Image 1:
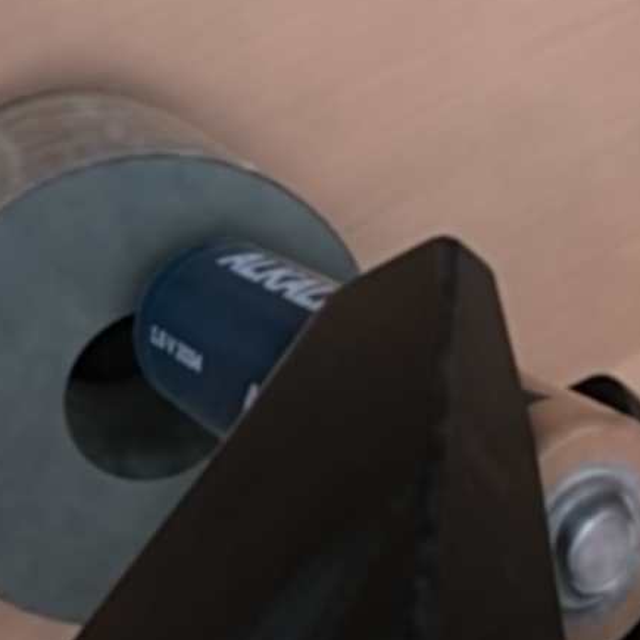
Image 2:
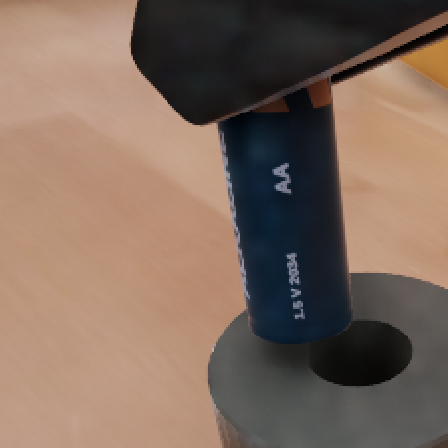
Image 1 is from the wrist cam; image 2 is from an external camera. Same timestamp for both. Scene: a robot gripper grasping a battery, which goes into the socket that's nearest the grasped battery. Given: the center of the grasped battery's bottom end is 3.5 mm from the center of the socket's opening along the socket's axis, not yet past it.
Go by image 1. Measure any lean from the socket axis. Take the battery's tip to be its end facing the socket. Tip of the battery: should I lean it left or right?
Right.
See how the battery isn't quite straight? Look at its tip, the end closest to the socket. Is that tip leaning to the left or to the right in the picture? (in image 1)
Left
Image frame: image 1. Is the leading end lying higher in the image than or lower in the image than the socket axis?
higher
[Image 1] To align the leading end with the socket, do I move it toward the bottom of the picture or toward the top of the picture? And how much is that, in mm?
6.9 mm down
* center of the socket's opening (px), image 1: (154, 395)
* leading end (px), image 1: (212, 320)
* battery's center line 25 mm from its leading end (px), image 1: (366, 412)
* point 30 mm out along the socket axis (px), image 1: (235, 537)
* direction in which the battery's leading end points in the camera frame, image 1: [-0.57, -0.11, 0.82]
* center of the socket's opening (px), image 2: (360, 351)
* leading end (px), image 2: (302, 323)
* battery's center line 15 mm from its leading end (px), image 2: (289, 221)
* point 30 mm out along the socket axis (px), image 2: (349, 157)
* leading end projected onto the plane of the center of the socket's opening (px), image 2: (304, 343)
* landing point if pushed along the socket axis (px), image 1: (203, 310)
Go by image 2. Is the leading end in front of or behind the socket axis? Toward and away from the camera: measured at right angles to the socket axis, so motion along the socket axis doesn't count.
behind
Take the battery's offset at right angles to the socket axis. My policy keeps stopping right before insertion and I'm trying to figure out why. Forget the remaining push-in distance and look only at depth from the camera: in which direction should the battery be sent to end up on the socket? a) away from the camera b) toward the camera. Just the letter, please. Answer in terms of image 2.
b
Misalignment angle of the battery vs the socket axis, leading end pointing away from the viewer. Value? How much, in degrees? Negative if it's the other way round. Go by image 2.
-12
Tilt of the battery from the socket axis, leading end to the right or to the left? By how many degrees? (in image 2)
1 deg right
